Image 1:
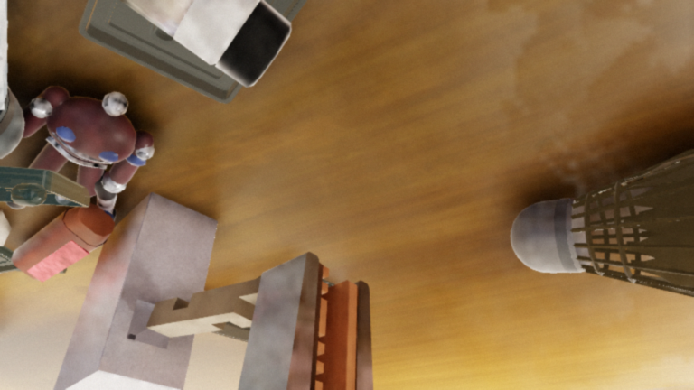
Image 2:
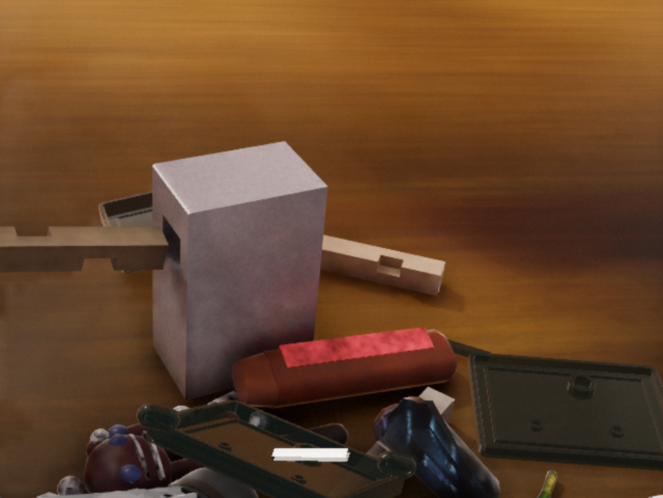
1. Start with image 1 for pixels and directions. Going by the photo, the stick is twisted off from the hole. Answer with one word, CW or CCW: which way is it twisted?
CW
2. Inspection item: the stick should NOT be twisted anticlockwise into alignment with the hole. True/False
False
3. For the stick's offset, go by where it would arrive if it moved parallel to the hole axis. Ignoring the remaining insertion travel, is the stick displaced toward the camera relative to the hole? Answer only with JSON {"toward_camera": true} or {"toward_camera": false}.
{"toward_camera": false}
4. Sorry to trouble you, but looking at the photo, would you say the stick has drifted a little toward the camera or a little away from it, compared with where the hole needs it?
away
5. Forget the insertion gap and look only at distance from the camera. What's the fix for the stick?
Move it toward the camera.
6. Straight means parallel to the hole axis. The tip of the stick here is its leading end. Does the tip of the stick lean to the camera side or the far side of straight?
It leans to the far side, by 4°.
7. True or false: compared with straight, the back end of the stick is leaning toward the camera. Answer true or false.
true
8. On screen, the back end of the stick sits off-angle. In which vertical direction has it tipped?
Down
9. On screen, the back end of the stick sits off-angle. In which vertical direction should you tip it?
Up
